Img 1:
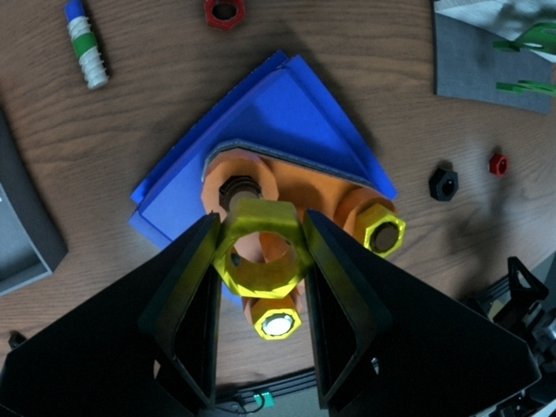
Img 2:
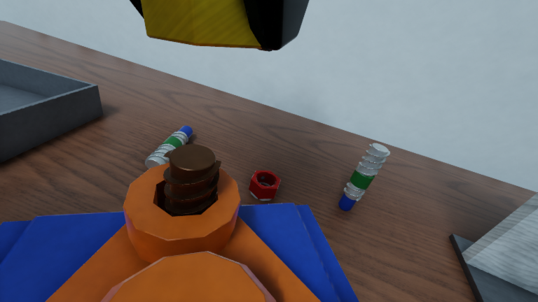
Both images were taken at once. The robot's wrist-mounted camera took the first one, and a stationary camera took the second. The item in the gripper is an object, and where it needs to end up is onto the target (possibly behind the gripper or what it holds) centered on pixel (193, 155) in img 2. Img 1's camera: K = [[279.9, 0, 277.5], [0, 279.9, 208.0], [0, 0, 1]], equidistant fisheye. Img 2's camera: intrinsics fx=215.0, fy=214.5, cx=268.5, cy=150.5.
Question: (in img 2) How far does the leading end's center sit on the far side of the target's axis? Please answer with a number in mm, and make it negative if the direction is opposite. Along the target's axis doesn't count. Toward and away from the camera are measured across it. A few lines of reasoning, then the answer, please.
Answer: Img 2: leading end at (215, 41), target at (193, 155)
Img 1: leading end at (261, 237), target at (244, 206)
Let g be the gap along the axis, d the offset away from img 2's camera, and s the offset to the right in img 2
s ≈ 4.2 mm
In img 2 it looks 32.3 mm out along the axis: 0.81 g + 0.59 d - 0.02 s = 32.3
In img 1 it looks 12.3 mm out along the axis: 0.4 g - 0.82 d - 0.41 s = 12.3
Solving: g = 38.7 mm, d = 1.8 mm
=> 1.8

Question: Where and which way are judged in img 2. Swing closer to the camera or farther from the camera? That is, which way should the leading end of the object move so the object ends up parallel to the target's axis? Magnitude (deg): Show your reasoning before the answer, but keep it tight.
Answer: If it were straight, the object would be seen about 82° from end-on
It's seen about 86° from end-on
Its back end leans 86 - 82 = 4° farther from the camera, so its leading end points closer to the camera
=> Farther, 4 degrees

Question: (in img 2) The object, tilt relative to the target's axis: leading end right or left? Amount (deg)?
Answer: Right, 8 degrees
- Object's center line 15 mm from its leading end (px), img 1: (262, 261)
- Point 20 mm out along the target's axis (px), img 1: (249, 224)
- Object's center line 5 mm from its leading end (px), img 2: (214, 20)
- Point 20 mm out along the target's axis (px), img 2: (196, 104)
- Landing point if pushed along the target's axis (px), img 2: (205, 153)
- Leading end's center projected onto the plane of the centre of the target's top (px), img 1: (249, 198)
